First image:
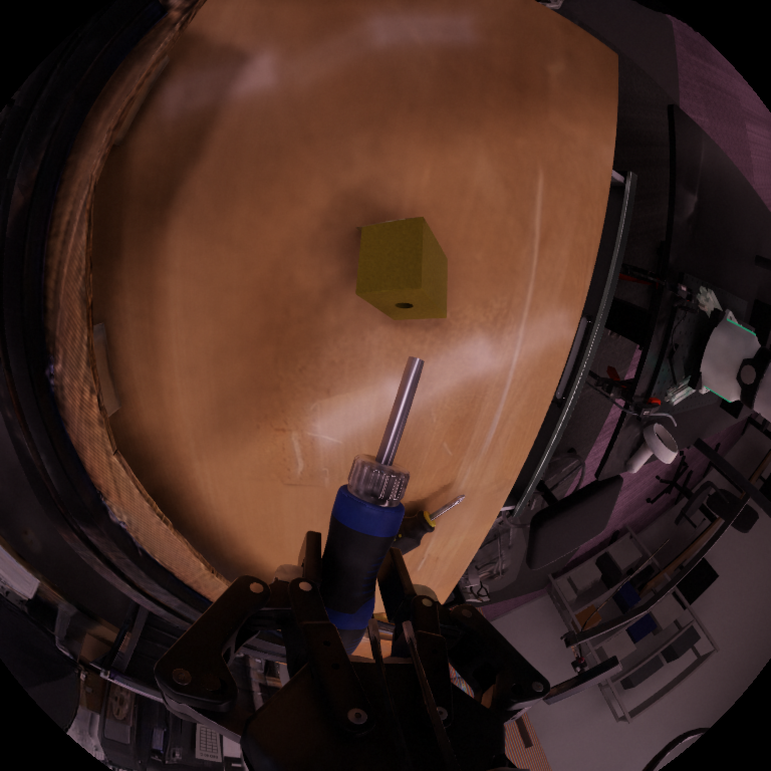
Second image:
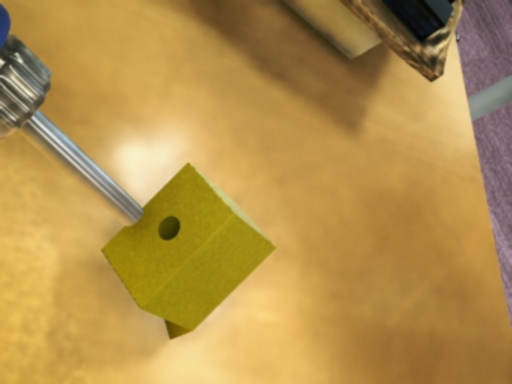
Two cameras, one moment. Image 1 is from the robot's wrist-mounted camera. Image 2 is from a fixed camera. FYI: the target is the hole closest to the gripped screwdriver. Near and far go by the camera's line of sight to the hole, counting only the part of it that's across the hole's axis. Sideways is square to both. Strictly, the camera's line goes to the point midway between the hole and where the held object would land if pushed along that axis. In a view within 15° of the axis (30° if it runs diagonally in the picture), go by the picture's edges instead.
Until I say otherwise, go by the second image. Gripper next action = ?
Tilt the gripped screwdriver's back end 8 deg toward the bottom of the picture and 11 deg nearer to the camera, pivoting on its leading end. Move the gripped screwdriver 3.0 mm toward the top of the picture and 6.8 mm further from the camera. Then guide it straight in.
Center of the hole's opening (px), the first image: (404, 305)
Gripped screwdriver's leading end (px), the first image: (416, 359)
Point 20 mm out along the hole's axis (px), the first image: (401, 345)
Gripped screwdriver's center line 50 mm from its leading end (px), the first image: (384, 460)
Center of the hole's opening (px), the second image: (169, 228)
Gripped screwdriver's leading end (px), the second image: (133, 216)
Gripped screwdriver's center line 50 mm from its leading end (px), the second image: (18, 111)
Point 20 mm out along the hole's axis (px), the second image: (136, 207)
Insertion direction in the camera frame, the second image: [0.42, 0.39, 0.82]
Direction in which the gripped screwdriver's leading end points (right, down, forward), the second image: [0.47, 0.57, 0.67]
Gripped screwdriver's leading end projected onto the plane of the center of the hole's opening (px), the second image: (177, 243)
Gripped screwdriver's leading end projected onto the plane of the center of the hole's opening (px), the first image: (419, 305)
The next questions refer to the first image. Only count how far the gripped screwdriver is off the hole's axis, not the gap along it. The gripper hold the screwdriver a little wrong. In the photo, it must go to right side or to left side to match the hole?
Left side
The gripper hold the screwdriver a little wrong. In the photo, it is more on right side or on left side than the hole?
Right side
